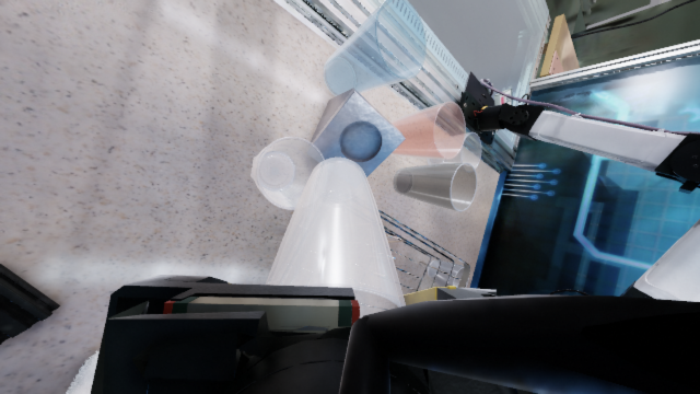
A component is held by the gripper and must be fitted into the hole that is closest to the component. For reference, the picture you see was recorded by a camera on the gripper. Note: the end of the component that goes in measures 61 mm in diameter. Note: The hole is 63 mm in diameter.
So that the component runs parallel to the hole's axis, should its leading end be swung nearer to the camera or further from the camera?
Further
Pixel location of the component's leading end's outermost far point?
(341, 202)
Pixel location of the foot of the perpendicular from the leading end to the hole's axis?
(367, 180)
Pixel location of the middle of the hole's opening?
(360, 142)
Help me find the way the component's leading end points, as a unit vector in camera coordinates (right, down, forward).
[-0.02, -0.62, 0.78]
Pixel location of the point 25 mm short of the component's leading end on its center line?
(337, 196)
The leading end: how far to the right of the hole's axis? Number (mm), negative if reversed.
-30.2
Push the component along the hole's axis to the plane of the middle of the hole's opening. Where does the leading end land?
(340, 143)
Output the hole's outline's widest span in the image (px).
43 px
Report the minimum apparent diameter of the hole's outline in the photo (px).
41 px
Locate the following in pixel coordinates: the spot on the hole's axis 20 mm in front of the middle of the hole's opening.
(361, 148)
